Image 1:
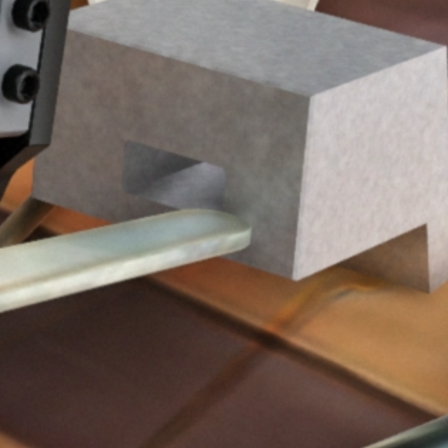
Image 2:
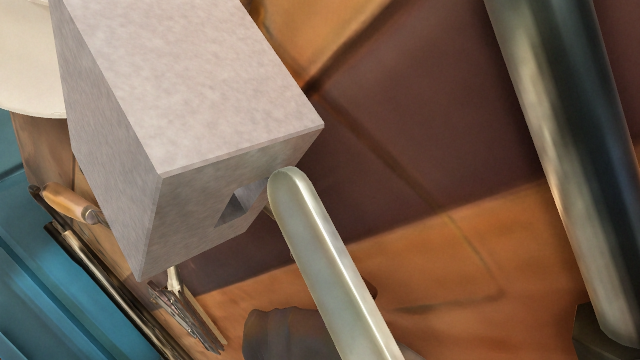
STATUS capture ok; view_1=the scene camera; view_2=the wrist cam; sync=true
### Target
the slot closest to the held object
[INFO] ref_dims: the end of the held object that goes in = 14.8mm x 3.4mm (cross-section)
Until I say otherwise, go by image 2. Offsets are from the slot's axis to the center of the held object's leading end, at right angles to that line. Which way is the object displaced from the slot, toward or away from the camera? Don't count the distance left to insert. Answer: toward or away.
toward

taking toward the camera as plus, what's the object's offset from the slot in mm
+9 mm

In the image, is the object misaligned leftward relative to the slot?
No

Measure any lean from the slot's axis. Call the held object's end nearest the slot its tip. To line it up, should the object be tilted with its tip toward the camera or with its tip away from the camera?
Tilt it 2° with its tip away from the camera.

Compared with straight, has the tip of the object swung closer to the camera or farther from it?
closer

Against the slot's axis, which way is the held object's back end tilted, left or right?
Left

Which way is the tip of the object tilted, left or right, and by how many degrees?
Right, 6 degrees

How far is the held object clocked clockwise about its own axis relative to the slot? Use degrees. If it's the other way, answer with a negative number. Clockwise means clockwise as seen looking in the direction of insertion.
0

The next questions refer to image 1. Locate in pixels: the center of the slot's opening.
x=172, y=179

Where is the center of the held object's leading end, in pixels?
x=234, y=224

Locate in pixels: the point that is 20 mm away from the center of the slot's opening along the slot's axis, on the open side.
x=101, y=206

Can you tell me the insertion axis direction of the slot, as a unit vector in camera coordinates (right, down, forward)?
[0.56, -0.21, 0.80]

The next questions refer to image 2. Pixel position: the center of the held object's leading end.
x=277, y=171

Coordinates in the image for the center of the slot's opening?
x=241, y=203

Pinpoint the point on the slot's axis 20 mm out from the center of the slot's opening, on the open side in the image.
x=287, y=280

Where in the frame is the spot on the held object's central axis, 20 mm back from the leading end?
x=322, y=260

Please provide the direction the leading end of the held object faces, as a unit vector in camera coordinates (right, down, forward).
[-0.46, -0.87, 0.18]

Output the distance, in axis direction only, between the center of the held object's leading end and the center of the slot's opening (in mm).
1 mm

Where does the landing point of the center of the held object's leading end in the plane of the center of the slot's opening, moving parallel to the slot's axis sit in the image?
x=275, y=168

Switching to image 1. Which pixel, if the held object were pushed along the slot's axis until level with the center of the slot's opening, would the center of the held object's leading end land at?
x=236, y=223
